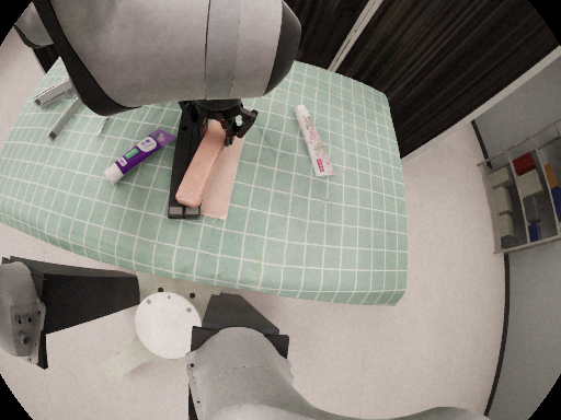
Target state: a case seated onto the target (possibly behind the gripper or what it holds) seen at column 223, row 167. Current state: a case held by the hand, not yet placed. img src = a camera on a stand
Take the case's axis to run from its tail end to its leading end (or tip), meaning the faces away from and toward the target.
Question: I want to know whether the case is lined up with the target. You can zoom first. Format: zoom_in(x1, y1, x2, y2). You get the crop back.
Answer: zoom_in(110, 90, 280, 260)
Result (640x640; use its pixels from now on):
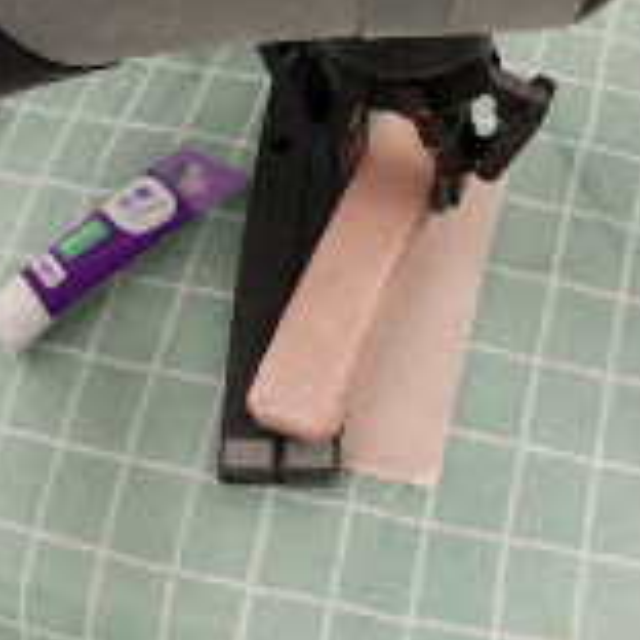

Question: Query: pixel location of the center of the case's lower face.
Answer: (364, 258)

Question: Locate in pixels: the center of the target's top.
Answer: (426, 290)

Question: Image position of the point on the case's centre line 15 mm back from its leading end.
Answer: (363, 243)

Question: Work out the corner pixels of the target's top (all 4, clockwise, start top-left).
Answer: (425, 129), (510, 147), (435, 490), (332, 469)

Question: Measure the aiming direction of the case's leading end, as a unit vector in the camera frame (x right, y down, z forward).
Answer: [-0.24, 0.27, 0.93]

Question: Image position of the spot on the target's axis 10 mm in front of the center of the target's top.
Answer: (427, 281)

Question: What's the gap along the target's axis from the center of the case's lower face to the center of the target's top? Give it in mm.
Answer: Hard to tell from this far: roughly 0 to 42 mm. A closer look would help.

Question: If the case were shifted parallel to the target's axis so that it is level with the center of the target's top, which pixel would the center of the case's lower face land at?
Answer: (365, 274)

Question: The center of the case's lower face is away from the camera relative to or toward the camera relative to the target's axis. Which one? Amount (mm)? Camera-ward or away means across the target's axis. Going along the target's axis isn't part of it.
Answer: Can't tell exactly from this view: probably between 5.0 mm away and 16.0 mm away. A closer look or another angle would help.

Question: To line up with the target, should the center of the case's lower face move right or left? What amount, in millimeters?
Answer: right, 32.6 mm

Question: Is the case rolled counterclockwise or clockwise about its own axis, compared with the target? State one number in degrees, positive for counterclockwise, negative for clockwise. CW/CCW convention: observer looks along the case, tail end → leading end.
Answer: -9
